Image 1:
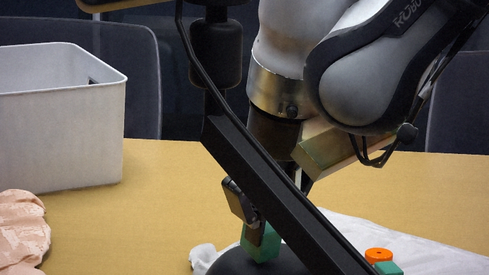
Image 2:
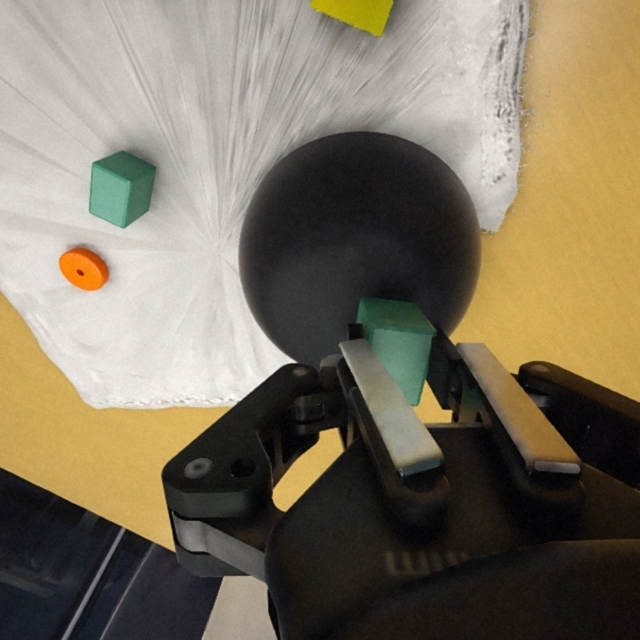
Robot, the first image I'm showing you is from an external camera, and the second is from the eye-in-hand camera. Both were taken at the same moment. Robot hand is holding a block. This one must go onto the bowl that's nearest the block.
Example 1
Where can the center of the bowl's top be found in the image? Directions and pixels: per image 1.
(269, 256)
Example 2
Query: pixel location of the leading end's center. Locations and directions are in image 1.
(258, 250)
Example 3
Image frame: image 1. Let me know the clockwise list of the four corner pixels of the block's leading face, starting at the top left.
(238, 244), (259, 237), (278, 257), (258, 264)
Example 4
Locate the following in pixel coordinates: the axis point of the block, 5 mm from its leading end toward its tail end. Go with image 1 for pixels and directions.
(259, 247)
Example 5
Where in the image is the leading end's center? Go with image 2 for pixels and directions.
(381, 332)
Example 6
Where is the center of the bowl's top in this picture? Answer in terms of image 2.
(348, 318)
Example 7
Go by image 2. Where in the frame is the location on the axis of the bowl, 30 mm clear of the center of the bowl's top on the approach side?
(344, 353)
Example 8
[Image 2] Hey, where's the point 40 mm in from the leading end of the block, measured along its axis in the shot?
(395, 366)
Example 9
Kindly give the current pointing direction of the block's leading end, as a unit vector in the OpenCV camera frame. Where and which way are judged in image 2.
[0.01, -0.34, 0.94]
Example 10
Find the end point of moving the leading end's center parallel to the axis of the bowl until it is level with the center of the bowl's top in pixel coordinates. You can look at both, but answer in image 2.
(381, 318)
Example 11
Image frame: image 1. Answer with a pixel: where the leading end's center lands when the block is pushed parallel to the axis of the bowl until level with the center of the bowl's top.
(258, 261)
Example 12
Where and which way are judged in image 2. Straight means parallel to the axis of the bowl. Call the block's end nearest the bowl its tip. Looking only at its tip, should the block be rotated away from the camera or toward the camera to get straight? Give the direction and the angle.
Toward the camera, 18°
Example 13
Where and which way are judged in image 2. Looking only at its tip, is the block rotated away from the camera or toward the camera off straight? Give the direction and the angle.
Away from the camera, 18°
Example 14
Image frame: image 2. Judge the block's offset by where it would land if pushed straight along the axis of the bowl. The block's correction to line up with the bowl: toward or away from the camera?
Away
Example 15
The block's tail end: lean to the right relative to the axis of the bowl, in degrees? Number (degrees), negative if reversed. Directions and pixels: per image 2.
8
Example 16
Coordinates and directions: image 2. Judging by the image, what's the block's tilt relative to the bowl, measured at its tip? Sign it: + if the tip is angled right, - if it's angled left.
-8°
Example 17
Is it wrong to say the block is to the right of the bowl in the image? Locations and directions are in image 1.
Yes
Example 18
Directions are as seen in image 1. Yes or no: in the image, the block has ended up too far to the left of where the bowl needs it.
Yes
